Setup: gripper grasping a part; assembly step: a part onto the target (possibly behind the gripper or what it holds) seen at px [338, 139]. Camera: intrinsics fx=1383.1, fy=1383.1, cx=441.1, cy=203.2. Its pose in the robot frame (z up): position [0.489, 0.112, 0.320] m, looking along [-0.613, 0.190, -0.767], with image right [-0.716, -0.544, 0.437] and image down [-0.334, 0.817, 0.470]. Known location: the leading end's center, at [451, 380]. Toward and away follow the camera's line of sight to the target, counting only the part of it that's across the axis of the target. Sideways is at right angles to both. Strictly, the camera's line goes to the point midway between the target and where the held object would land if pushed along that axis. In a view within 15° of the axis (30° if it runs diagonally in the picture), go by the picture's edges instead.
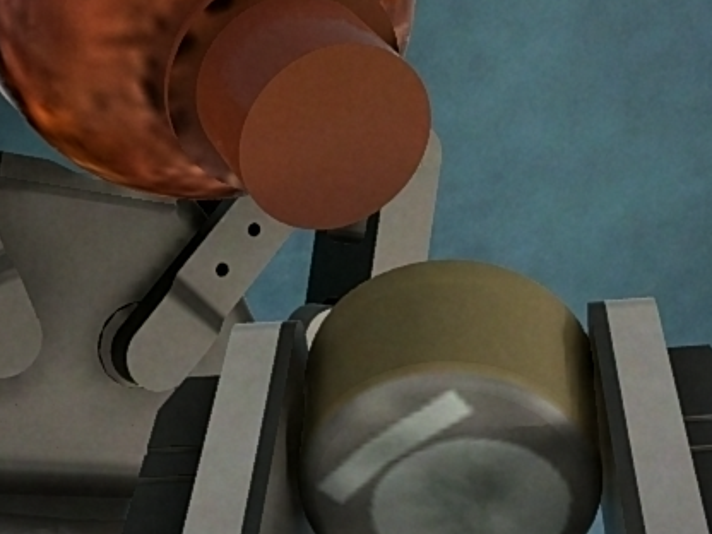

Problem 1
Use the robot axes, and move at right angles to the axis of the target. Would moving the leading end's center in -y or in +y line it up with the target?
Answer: -y
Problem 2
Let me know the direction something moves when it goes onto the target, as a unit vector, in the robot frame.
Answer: [0.00, 0.00, -1.00]
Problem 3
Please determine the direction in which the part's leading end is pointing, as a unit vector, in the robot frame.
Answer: [-0.37, -0.26, -0.89]
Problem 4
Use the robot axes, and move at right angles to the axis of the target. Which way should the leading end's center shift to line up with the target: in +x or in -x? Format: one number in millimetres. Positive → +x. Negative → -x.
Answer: +5.9
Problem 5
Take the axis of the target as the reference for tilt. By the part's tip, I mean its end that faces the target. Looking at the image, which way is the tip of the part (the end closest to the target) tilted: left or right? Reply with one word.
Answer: right
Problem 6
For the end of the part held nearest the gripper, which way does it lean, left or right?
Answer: left
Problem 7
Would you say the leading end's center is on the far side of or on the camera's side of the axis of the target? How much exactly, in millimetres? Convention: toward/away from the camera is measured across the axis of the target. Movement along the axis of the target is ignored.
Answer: 9.3 mm to the far side
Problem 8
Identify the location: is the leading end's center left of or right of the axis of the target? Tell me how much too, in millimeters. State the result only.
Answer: 7.4 mm left
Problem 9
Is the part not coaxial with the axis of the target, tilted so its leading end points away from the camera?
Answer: yes
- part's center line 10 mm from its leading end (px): [450, 441]
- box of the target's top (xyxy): [238, 42, 431, 229]
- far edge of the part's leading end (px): [516, 478]
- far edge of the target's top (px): [388, 203]
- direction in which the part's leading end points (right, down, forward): [0.02, -0.50, 0.86]
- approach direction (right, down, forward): [-0.44, -0.47, 0.77]
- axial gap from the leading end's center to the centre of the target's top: 34.2 mm
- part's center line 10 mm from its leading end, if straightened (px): [495, 436]
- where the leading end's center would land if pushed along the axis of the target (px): [330, 224]
